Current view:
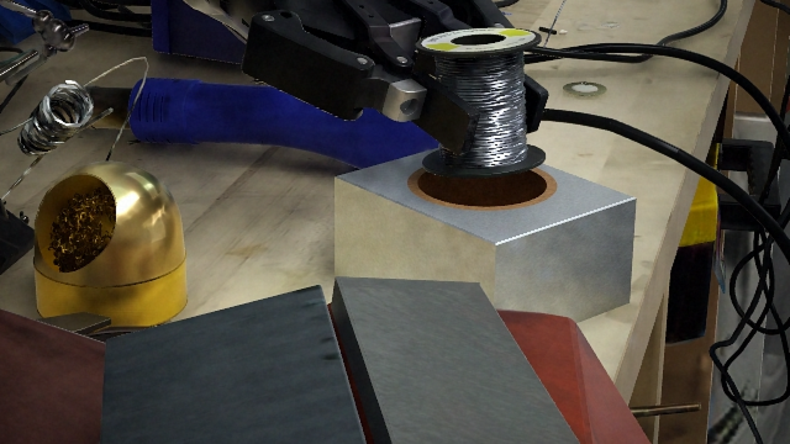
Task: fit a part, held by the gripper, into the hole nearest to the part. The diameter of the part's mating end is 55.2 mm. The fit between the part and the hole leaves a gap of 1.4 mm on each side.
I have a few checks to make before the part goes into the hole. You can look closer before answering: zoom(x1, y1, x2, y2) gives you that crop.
zoom(330, 0, 610, 280)
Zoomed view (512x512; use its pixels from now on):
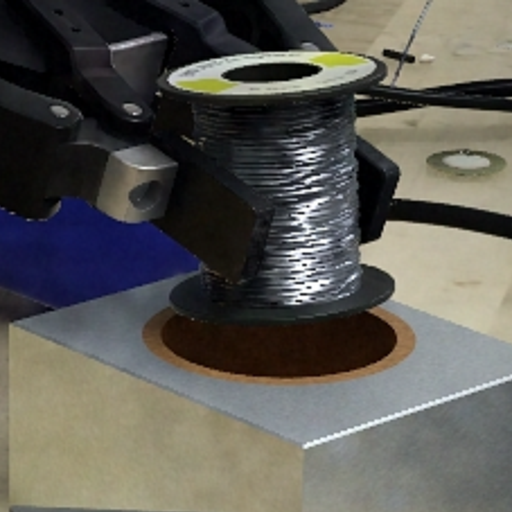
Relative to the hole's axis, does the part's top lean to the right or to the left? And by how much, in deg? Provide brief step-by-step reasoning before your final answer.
Leading end at (282, 295)
50 mm back along its center line: (270, 93)
If it were straight, that would be at (288, 97)
The difference has a component of 17.9 px to the left
At about 4.2 px/mm, that's 17.9 / 4.2 = 4.3 mm
Its top leans asin(4.3 / 50) = 5° that way, so its leading end points to the right
So: Left, 5 degrees
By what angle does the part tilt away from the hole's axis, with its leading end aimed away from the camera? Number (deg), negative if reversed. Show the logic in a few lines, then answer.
Leading end at (282, 295)
50 mm back along its center line: (270, 93)
If it were straight, that would be at (288, 97)
The difference has a component of 4.3 px further from the camera
At about 1.17 px/mm, that's 4.3 / 1.17 = 3.7 mm
Its top leans asin(3.7 / 50) = 4° that way, so its leading end points nearer to the camera
So: -4
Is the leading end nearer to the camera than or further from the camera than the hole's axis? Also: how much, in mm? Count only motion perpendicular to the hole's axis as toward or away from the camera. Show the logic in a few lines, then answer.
Leading end at (282, 295), hole at (278, 335)
Gap along the axis ≈ 10.7 mm
Pushed straight in, it lands at (280, 336)
Its miss has a component of 0.9 px nearer to the camera
Scale that way ≈ 1.42 px/mm
Offset = 0.9 / 1.42 = 0.6 mm
So: Nearer, 0.6 mm
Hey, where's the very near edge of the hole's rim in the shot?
(277, 378)
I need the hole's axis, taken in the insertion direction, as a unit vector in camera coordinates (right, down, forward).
[-0.01, 0.93, 0.37]
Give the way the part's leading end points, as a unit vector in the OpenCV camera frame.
[0.07, 0.95, 0.29]
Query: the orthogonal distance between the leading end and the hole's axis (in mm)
0.8 mm
